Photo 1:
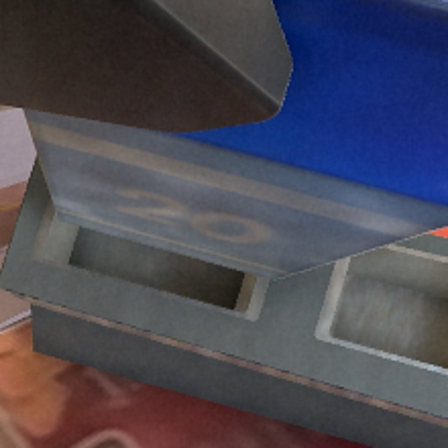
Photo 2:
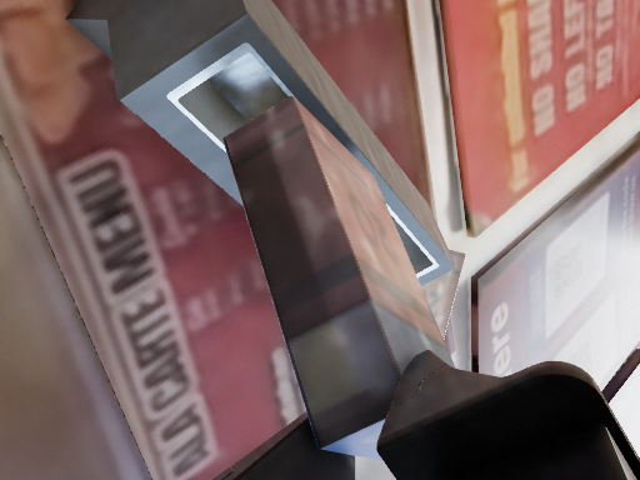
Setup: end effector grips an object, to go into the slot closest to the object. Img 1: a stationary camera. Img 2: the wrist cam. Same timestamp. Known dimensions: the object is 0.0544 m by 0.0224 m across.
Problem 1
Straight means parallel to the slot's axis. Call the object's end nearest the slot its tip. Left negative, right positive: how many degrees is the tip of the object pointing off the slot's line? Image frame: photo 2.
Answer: -2°
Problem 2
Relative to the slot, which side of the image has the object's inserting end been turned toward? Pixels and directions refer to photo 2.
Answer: Left
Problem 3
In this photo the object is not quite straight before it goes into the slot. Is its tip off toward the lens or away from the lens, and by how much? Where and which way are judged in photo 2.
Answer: Toward the lens, 9°
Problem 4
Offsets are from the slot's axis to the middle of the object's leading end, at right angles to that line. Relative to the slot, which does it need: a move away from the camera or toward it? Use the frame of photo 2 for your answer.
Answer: toward
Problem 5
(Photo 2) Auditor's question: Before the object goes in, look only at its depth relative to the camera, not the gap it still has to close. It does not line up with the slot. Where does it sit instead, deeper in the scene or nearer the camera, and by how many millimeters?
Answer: Deeper in the scene, 2.2 mm
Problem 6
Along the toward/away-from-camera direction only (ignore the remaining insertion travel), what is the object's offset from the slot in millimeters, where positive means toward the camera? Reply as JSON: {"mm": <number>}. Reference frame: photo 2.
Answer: {"mm": -2.2}
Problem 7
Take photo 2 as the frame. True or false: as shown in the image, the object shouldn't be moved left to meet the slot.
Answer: False
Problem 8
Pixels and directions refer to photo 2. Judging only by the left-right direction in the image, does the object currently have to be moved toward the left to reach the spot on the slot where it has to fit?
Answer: Yes
